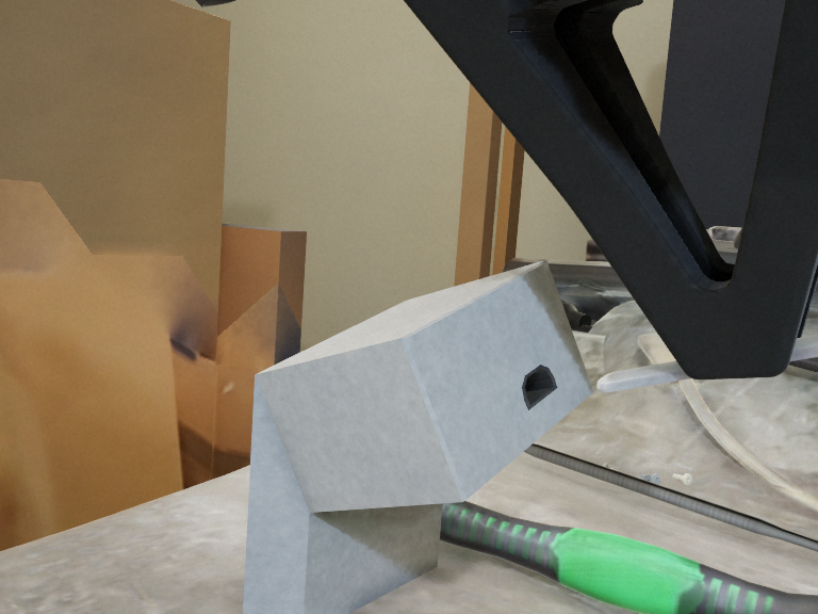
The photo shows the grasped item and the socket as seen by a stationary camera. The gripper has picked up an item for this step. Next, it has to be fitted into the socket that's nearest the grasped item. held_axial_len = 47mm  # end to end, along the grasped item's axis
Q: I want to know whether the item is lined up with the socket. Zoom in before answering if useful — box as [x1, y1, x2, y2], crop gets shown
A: [500, 280, 720, 500]
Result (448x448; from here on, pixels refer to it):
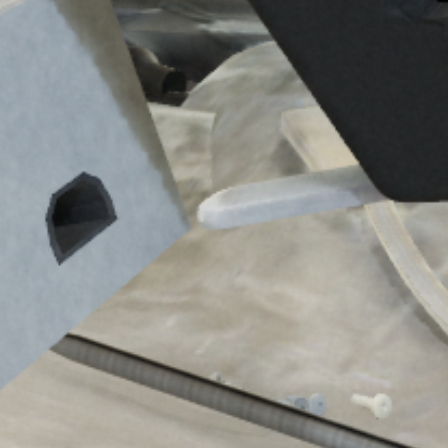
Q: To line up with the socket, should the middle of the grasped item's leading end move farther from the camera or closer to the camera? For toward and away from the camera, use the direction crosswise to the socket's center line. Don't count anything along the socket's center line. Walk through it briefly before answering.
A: Leading end at (198, 210), socket at (78, 212)
Gap along the axis ≈ 10.6 mm
Pushed straight in, it lands at (95, 227)
Its miss has a component of 13.9 px farther from the camera
Scale that way ≈ 6.46 px/mm
Offset = 13.9 / 6.46 = 2.2 mm
So: Closer
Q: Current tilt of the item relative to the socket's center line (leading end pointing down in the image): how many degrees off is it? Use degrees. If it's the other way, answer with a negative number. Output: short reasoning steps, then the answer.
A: Leading end at (198, 210)
10 mm back along its center line: (310, 190)
If it were straight, that would be at (305, 192)
The difference has a component of 1.3 px up in the image
At about 12.49 px/mm, that's 1.3 / 12.49 = 0.1 mm
Its tail end leans asin(0.1 / 10) = 1° that way, so its leading end points down in the image
So: 1
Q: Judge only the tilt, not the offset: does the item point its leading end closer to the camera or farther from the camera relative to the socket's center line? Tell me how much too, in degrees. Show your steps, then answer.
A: Leading end at (198, 210)
10 mm back along its center line: (310, 190)
If it were straight, that would be at (305, 192)
The difference has a component of 6.3 px farther from the camera
At about 5.88 px/mm, that's 6.3 / 5.88 = 1.1 mm
Its tail end leans asin(1.1 / 10) = 6° that way, so its leading end points closer to the camera
So: Closer, 6°
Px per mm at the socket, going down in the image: 11.5
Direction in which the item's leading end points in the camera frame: [-0.78, 0.21, 0.58]
